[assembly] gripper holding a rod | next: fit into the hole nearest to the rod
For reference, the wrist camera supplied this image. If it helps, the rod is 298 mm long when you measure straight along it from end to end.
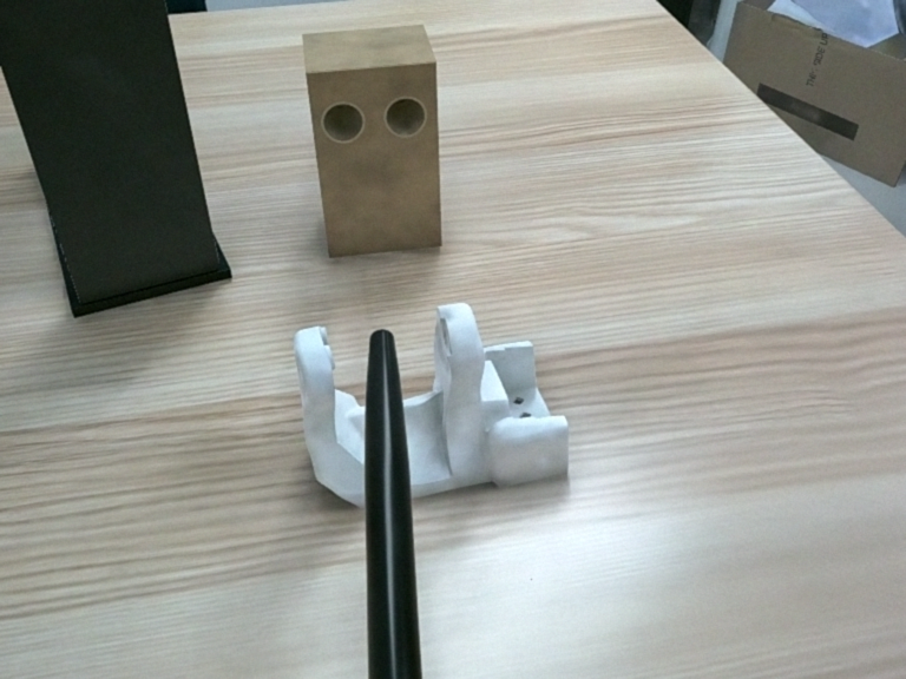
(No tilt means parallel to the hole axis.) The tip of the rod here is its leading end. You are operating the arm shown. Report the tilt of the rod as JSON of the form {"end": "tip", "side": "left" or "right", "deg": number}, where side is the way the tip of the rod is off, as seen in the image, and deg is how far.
{"end": "tip", "side": "right", "deg": 5}
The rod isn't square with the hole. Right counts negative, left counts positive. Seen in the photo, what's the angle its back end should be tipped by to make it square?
-5°
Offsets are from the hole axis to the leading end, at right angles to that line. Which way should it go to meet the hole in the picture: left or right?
Left
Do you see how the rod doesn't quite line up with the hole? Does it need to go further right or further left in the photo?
It needs to go further left.
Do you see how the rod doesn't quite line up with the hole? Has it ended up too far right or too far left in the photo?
It's ended up too far right.
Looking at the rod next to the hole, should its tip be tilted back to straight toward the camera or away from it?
Its tip should be tilted back away from the camera.
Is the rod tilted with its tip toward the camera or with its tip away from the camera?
It's tilted 6° with its tip toward the camera.
